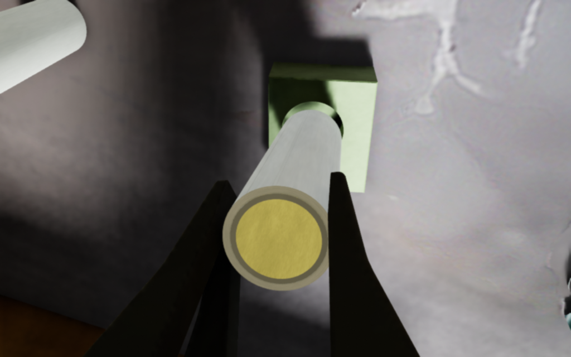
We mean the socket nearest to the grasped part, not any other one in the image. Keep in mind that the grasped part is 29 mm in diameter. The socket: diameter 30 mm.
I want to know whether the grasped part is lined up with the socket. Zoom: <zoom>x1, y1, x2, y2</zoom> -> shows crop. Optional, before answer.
<zoom>140, 60, 420, 340</zoom>
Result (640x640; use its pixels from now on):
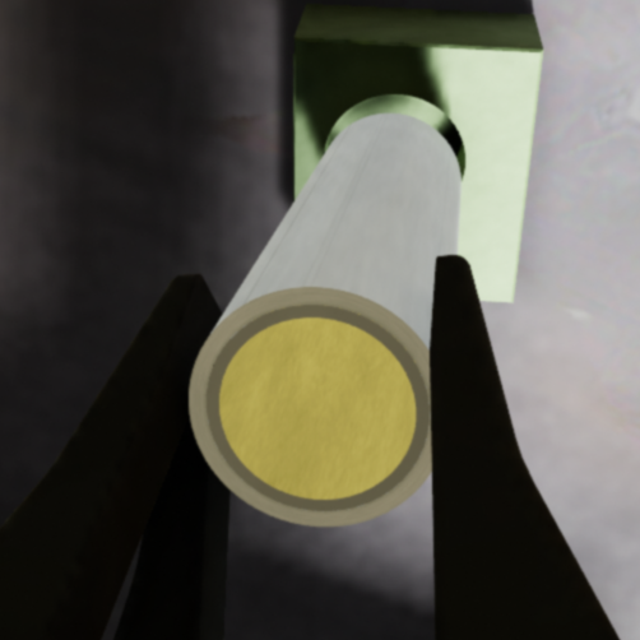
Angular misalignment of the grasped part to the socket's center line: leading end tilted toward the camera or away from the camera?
away
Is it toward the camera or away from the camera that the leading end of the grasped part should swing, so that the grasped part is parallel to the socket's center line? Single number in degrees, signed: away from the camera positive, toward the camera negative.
-11
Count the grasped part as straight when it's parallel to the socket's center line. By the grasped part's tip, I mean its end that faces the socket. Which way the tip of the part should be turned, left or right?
It should be turned to the left.
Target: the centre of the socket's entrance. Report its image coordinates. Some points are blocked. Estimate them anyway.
[394, 161]
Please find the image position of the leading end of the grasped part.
[389, 183]
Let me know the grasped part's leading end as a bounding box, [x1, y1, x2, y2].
[319, 113, 460, 251]
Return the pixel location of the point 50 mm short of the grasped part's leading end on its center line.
[367, 254]
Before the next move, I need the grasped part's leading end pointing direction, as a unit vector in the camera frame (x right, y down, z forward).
[0.12, -0.30, 0.95]
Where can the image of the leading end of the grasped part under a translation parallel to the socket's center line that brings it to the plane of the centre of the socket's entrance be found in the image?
[391, 162]
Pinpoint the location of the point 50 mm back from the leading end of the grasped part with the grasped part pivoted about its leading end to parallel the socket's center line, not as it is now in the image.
[379, 310]
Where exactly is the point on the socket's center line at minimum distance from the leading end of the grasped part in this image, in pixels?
[392, 183]
